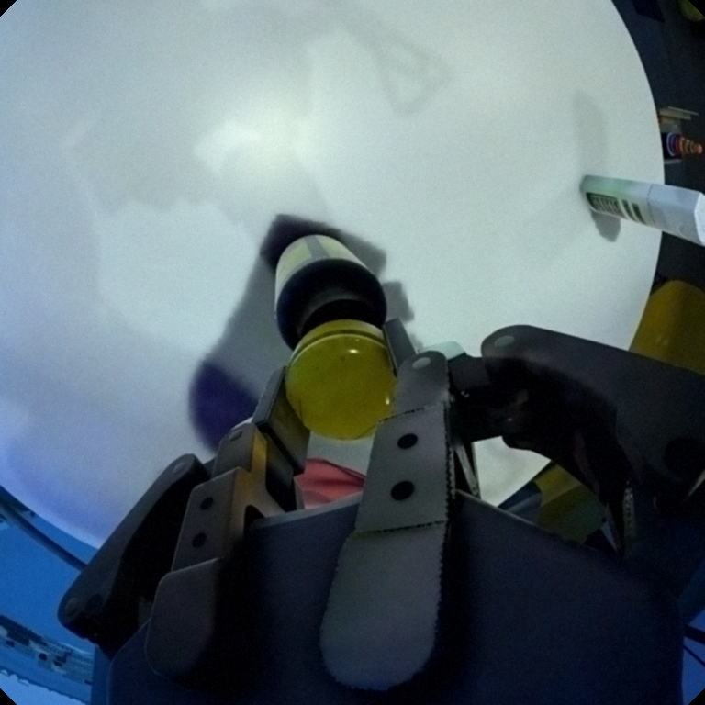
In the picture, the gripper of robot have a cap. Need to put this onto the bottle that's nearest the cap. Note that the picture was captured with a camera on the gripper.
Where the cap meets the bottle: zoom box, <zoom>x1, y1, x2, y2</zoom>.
<zoom>220, 250, 410, 440</zoom>
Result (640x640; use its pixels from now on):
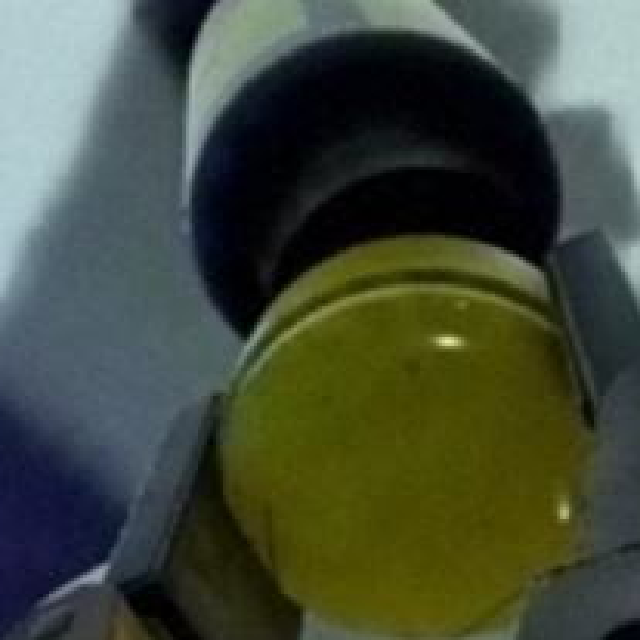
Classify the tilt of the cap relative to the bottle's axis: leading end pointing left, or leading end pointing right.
right
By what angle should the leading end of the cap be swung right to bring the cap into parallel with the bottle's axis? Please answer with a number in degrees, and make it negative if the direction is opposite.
-9
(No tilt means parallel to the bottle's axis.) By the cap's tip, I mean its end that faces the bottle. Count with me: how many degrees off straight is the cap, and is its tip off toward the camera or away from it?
7 degrees, away from the camera.
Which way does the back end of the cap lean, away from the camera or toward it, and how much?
Toward the camera, 7 degrees.
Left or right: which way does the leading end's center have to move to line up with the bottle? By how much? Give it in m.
0.0031 m right
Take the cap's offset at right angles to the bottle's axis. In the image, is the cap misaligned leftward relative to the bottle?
Yes
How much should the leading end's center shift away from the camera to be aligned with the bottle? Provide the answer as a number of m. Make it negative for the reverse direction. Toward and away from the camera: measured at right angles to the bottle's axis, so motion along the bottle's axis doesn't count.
-0.0084
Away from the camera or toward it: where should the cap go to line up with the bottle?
Toward it
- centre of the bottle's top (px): [414, 304]
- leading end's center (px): [424, 414]
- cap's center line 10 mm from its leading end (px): [424, 462]
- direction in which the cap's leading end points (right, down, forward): [-0.02, -0.41, 0.91]
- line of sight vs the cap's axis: 28 deg
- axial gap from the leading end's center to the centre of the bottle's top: 0.0082 m
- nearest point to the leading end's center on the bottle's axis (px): [427, 339]
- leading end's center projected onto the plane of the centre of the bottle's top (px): [410, 376]
